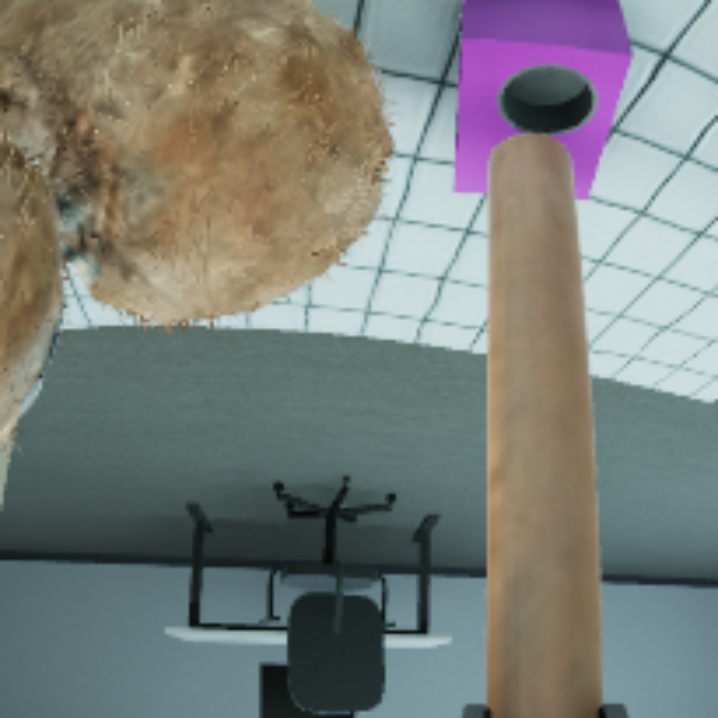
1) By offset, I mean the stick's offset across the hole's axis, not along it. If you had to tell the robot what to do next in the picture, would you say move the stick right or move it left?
I'd say move it right.
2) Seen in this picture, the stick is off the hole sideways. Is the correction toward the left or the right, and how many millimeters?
Toward the right, 7.2 mm
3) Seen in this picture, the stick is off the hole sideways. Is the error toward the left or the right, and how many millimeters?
Toward the left, 7.2 mm
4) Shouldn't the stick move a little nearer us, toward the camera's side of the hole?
Yes
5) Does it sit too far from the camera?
Yes.
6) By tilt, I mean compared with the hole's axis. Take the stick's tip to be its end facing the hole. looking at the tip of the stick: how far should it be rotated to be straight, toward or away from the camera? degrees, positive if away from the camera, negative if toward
-3°
